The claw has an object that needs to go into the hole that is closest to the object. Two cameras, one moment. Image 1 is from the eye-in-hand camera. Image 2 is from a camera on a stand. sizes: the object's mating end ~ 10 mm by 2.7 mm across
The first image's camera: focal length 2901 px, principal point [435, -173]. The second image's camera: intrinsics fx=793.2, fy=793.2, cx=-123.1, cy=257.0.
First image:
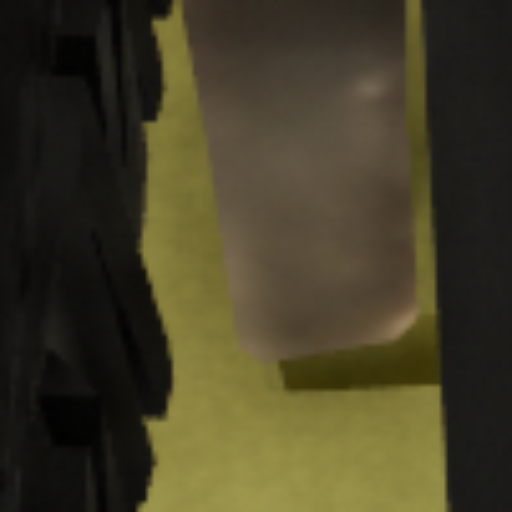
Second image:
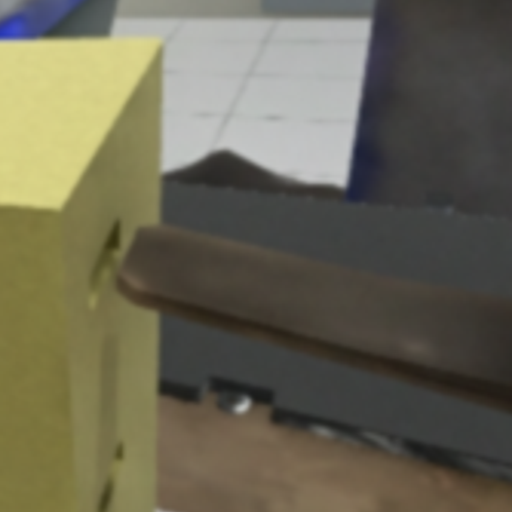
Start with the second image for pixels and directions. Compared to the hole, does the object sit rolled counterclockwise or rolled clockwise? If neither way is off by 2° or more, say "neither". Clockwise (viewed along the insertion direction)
Counterclockwise

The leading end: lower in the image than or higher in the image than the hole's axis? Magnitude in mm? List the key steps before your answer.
Leading end at [126, 257], hole at [105, 262]
Gap along the axis ≈ 1.5 mm
Pushed straight in, it lands at [111, 255]
Its miss has a component of 7.4 px up in the image
Scale that way ≈ 10.09 px/mm
Offset = 7.4 / 10.09 = 0.7 mm
So: Higher, 0.7 mm

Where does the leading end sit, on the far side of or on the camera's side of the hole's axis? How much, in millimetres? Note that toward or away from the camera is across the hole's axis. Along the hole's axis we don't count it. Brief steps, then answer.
The second image: leading end at [126, 257], hole at [105, 262]
The first image: leading end at [326, 334], hole at [368, 352]
Let g be the gap along the axis, d the offset away from the second image's camera, and s the offset downward in the second image
s ≈ -0.7 mm
In the second image it looks 1.9 mm out along the axis: 0.98 g + 0.21 d = 1.9
In the first image it looks -2.0 mm across the axis (right is positive): -0.72 d + 0.69 s = -2.0
Solving: g = 1.5 mm, d = 2.1 mm
So: Far side, 2.1 mm

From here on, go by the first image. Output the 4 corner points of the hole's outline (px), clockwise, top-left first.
[265, 321], [471, 310], [474, 383], [265, 393]

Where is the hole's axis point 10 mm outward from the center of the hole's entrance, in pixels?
[353, 282]

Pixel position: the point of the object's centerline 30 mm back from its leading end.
[297, 28]

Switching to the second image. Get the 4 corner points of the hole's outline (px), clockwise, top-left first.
[119, 215], [120, 250], [90, 313], [89, 276]

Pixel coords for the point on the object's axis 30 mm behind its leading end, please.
[490, 343]

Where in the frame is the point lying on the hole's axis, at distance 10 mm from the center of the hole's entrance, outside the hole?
[215, 275]

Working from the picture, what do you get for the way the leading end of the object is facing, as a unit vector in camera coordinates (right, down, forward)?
[-0.86, -0.24, 0.44]

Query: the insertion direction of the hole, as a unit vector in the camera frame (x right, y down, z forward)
[-0.87, -0.11, 0.48]

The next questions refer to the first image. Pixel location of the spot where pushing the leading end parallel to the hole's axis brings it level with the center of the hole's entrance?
[329, 344]

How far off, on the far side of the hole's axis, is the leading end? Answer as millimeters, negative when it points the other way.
1.0

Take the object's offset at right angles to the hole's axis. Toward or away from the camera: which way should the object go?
Toward the camera

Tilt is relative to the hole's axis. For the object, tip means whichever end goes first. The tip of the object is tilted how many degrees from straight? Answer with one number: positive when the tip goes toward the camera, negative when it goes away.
+6°
